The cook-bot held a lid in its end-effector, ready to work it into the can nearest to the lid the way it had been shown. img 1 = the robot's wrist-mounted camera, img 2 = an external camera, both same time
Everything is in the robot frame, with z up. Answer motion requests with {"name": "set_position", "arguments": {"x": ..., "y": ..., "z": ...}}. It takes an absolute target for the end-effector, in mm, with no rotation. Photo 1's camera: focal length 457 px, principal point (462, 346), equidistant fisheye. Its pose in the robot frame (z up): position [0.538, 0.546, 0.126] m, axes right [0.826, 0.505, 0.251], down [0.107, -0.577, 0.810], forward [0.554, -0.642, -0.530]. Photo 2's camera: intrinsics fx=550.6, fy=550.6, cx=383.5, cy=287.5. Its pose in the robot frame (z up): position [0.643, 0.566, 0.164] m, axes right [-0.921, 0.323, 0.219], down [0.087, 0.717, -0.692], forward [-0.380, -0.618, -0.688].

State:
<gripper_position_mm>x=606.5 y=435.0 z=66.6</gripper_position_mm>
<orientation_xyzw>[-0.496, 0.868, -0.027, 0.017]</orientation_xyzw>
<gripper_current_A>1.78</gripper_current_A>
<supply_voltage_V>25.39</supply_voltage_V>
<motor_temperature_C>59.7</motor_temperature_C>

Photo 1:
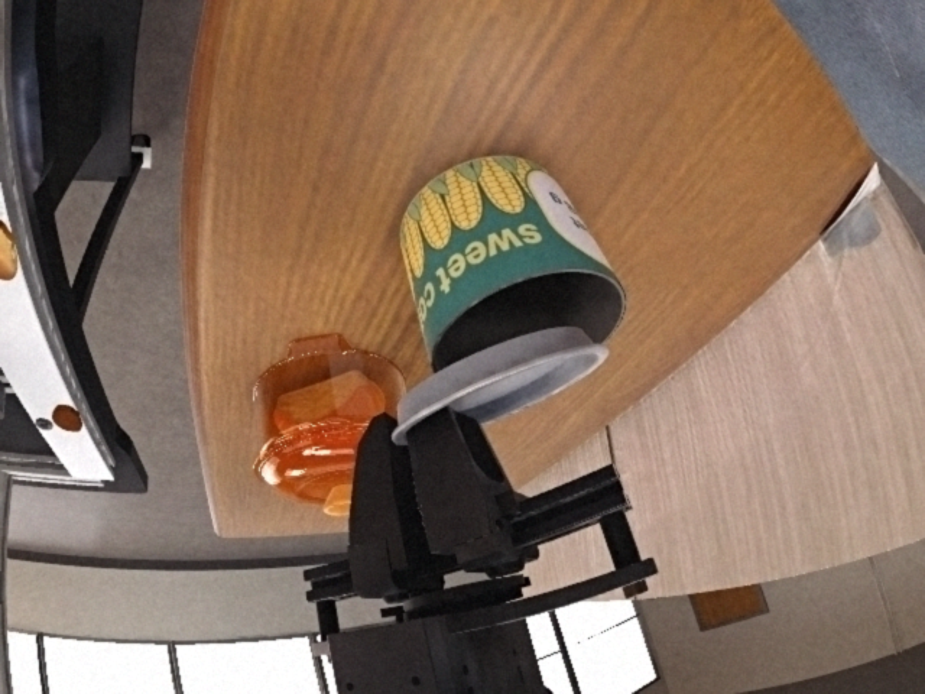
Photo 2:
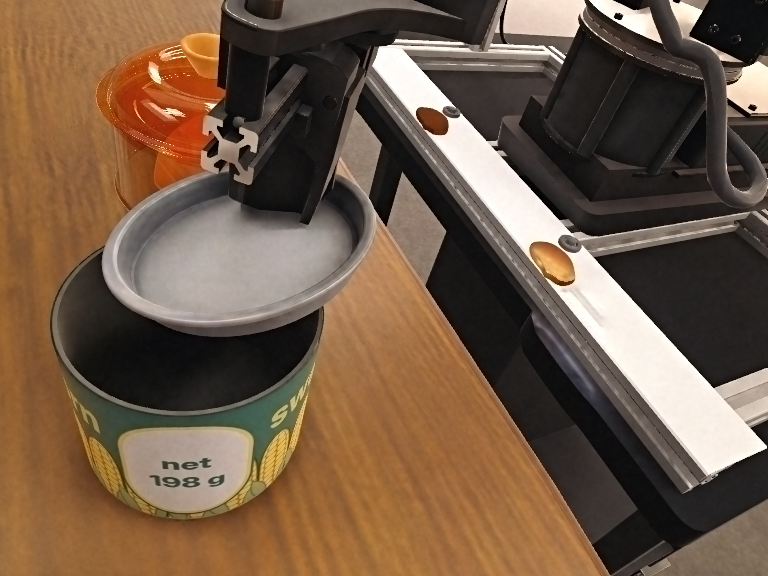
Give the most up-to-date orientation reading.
[-0.496, 0.868, -0.027, 0.017]
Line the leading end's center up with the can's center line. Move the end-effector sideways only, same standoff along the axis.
{"name": "set_position", "arguments": {"x": 620.4, "y": 442.6, "z": 66.6}}
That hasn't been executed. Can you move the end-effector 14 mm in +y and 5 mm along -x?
{"name": "set_position", "arguments": {"x": 601.5, "y": 449.0, "z": 66.6}}
